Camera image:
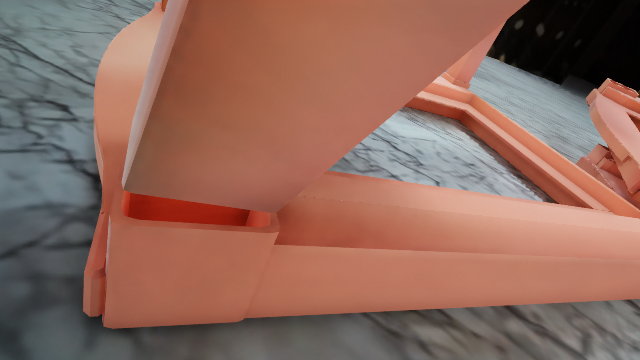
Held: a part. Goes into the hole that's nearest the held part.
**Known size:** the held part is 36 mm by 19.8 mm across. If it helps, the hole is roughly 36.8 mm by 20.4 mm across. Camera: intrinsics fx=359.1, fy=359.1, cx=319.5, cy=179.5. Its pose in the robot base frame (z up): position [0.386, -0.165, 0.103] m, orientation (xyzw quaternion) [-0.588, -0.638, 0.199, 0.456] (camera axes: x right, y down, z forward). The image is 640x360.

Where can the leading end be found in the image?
(210, 166)
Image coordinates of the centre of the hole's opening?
(201, 197)
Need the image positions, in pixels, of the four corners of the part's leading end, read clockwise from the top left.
(133, 114), (275, 149), (278, 214), (120, 191)
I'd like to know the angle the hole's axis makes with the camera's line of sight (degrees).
51 degrees
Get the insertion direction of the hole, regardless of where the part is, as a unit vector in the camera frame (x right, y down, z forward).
[-0.35, 0.79, 0.51]
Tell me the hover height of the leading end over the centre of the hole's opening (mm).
12.6 mm
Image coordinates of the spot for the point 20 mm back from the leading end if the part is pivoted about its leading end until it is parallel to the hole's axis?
(228, 91)
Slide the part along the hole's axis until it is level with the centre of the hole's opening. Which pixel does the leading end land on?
(200, 206)
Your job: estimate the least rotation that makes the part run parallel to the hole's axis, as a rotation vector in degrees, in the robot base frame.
[12, -23, 0]
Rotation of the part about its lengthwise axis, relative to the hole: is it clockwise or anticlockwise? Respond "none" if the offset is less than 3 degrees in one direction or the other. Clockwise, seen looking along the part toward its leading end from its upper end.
none
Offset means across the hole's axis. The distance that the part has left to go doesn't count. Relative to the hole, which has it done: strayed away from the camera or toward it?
toward
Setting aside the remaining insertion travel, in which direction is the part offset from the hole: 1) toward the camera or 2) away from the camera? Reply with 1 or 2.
1
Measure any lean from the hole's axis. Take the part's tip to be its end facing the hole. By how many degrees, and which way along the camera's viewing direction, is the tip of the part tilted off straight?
24° away from the camera
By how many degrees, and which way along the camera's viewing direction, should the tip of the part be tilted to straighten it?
24° toward the camera
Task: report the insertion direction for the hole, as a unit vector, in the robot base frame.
[0.00, 0.00, -1.00]
